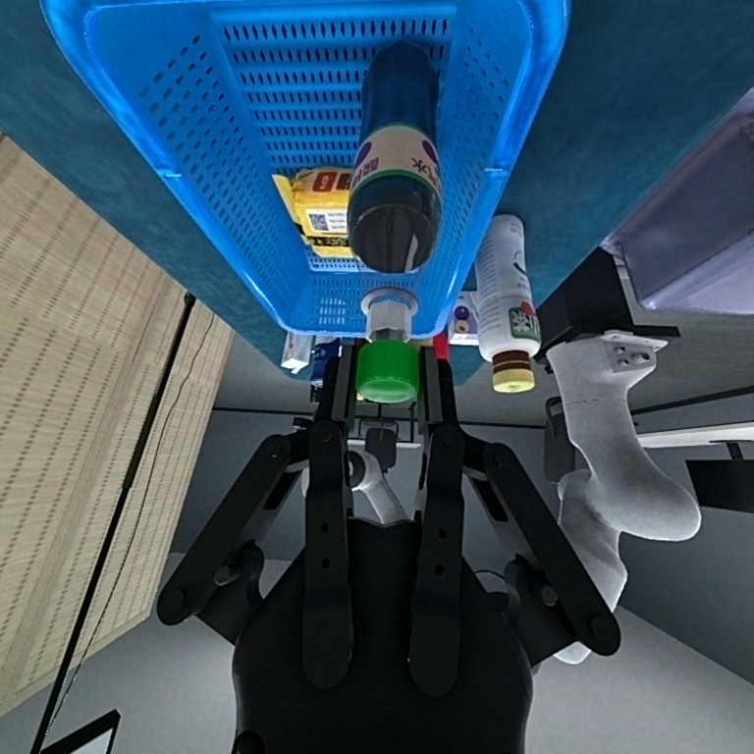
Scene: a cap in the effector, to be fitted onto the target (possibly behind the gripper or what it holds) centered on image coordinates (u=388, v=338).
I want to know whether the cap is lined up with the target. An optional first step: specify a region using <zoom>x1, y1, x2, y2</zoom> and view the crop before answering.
<zoom>310, 270, 450, 410</zoom>
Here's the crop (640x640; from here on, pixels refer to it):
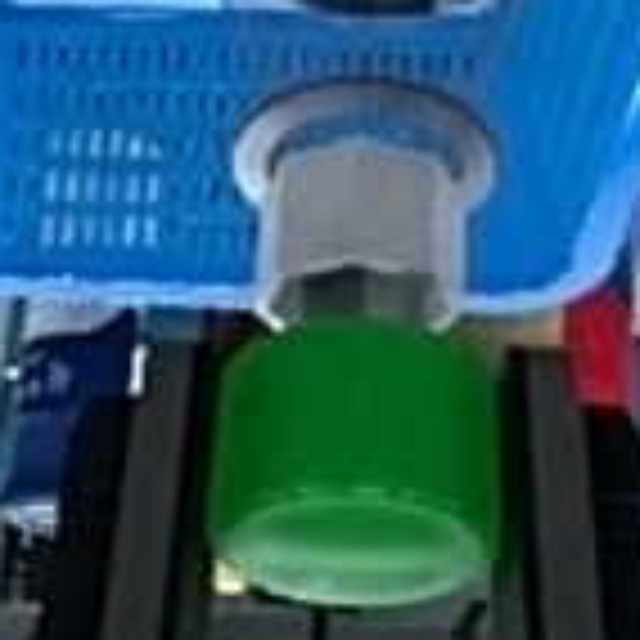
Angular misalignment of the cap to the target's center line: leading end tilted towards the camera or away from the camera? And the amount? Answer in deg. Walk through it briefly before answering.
If it were straight, the cap would be seen about 67° from end-on
It's seen about 58° from end-on
Its rear end leans 67 - 58 = 9° towards the camera, so its leading end points away from the camera
Answer: Away, 9°
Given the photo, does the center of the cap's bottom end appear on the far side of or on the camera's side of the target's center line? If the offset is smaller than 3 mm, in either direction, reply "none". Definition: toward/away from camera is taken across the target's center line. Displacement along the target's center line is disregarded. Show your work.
Leading end at [357, 399], target at [357, 310]
Gap along the axis ≈ 15.0 mm
Pushed straight on, it lands at [363, 280]
Its miss has a component of 30.6 px towards the camera
Scale that way ≈ 4.04 px/mm
Offset = 30.6 / 4.04 = 7.6 mm
Answer: Camera's side
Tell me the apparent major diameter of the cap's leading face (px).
278 px
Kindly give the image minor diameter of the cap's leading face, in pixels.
147 px
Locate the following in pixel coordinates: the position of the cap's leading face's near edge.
[361, 317]
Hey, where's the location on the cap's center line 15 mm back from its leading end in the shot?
[353, 520]
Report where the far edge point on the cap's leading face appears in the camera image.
[354, 466]
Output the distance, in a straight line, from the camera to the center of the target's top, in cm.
14.2 cm
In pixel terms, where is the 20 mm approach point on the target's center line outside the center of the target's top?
[349, 464]
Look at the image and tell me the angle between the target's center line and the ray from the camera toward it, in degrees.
62°
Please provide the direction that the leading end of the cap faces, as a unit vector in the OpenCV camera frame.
[0.05, -0.88, 0.47]
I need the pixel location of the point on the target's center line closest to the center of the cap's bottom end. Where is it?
[351, 424]
